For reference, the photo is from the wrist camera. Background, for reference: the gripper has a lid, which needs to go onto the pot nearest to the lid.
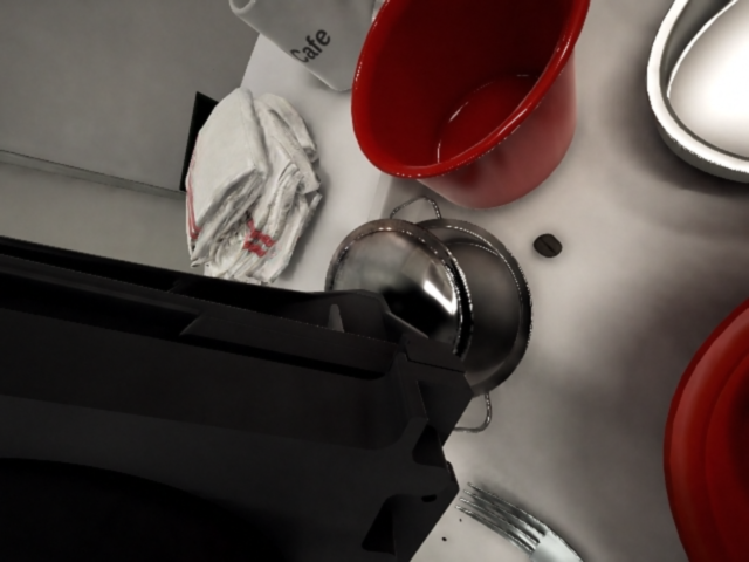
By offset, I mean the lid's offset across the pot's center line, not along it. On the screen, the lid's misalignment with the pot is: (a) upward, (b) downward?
(a) upward
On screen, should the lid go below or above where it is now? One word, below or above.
below
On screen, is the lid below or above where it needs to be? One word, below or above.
above
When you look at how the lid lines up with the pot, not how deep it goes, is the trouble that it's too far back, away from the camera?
Yes
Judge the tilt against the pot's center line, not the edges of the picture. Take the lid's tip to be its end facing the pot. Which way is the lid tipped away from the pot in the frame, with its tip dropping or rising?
rising
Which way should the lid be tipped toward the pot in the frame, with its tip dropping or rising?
dropping
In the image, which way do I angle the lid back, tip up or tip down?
Tip down
